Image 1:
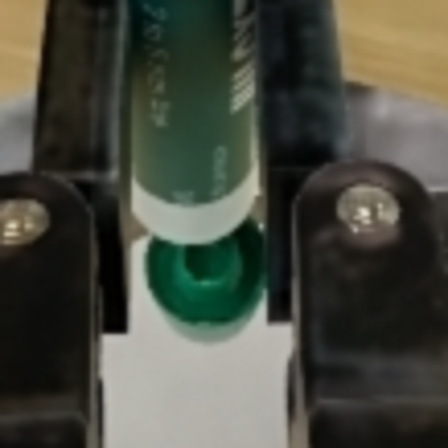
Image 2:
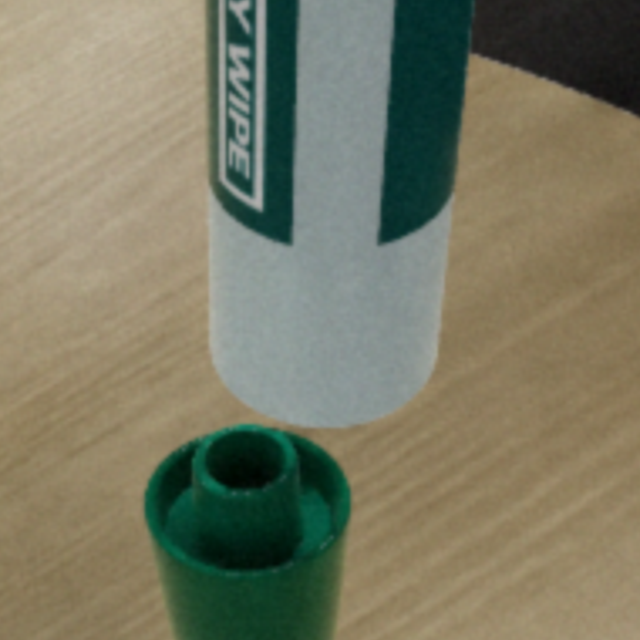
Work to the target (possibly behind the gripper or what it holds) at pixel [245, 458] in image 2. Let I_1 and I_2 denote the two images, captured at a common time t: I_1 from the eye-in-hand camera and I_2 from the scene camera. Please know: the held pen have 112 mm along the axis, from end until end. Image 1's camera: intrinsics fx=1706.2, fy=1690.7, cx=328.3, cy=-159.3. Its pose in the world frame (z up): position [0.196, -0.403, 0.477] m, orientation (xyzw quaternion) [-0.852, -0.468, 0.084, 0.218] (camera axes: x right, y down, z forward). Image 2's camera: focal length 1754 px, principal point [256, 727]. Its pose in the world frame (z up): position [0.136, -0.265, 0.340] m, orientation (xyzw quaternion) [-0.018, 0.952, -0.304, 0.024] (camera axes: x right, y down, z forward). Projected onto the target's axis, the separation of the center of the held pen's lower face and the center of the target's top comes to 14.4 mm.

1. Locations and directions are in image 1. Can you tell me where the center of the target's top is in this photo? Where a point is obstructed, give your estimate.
[207, 254]
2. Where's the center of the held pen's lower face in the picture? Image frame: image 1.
[192, 182]
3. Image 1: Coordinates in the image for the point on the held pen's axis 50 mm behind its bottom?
[188, 45]
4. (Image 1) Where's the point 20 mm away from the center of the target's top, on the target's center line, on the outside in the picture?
[207, 220]
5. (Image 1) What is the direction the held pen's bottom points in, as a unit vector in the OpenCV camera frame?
[-0.06, 0.49, 0.87]
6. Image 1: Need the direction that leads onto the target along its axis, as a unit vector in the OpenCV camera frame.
[-0.06, 0.45, 0.89]
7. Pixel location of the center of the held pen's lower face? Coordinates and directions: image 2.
[323, 349]
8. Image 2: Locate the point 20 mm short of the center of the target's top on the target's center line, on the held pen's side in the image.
[234, 279]
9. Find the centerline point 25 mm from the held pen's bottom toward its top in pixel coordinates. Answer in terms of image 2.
[335, 80]
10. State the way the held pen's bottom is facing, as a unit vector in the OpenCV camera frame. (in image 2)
[0.00, 0.56, 0.83]
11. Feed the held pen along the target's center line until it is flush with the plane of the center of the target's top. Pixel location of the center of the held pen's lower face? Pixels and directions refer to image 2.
[323, 474]
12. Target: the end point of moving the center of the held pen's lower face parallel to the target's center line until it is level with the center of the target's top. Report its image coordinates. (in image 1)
[193, 208]
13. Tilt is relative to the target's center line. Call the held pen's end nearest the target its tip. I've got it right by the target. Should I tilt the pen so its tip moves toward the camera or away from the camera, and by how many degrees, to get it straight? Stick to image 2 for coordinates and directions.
Tip toward the camera, 2°
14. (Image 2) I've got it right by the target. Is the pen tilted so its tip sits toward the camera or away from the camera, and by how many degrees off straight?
Tip away from the camera, 2°
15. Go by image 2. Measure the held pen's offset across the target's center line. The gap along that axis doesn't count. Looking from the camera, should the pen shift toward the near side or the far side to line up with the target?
Far side
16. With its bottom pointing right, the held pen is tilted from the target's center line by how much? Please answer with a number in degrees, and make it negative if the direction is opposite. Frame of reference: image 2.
-2
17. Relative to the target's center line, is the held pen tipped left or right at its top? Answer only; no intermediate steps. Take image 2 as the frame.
right
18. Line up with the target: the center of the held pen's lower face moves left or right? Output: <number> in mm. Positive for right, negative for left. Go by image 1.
2.4
